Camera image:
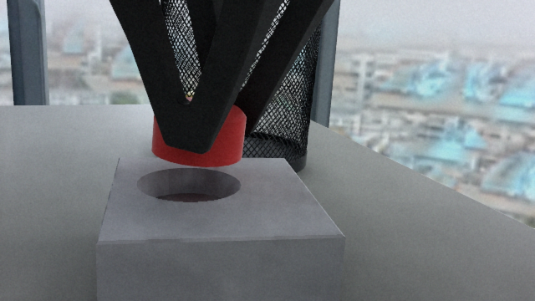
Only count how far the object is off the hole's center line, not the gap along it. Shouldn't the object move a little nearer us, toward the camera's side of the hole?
Yes
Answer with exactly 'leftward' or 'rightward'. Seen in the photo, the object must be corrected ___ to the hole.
leftward
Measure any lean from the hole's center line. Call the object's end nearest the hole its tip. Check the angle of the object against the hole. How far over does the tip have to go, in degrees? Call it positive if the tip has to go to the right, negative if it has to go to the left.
+4°
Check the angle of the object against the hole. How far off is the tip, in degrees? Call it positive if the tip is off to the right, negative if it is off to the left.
-4°
